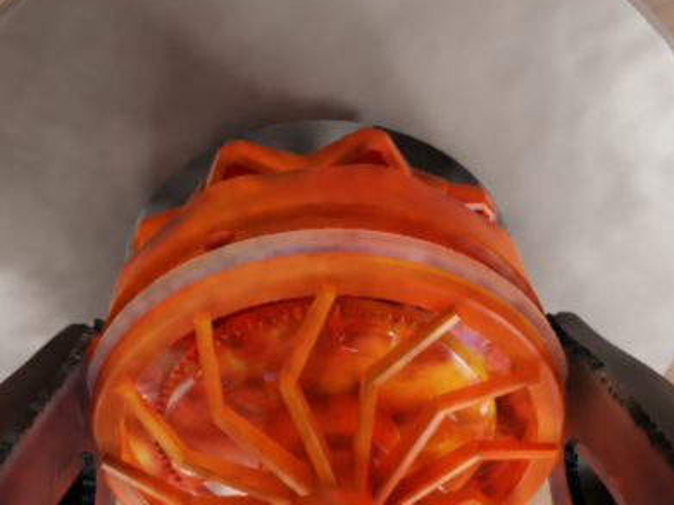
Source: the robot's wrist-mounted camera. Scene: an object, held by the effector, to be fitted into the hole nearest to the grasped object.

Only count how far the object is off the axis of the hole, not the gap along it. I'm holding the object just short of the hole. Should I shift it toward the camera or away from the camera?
I should shift it away from the camera.

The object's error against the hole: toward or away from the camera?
Toward

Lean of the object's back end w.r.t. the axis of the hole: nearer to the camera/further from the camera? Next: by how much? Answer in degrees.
further, 1°

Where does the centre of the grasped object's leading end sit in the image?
(321, 282)

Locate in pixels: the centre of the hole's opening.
(319, 286)

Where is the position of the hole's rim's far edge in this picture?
(327, 418)

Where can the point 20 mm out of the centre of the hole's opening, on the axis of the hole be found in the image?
(326, 407)

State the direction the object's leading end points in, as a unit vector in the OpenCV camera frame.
[-0.01, -0.50, 0.87]

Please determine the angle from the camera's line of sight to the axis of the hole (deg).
42°

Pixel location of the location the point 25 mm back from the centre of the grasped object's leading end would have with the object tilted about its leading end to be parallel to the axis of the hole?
(330, 449)

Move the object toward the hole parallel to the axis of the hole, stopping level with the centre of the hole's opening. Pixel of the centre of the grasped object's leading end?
(319, 265)
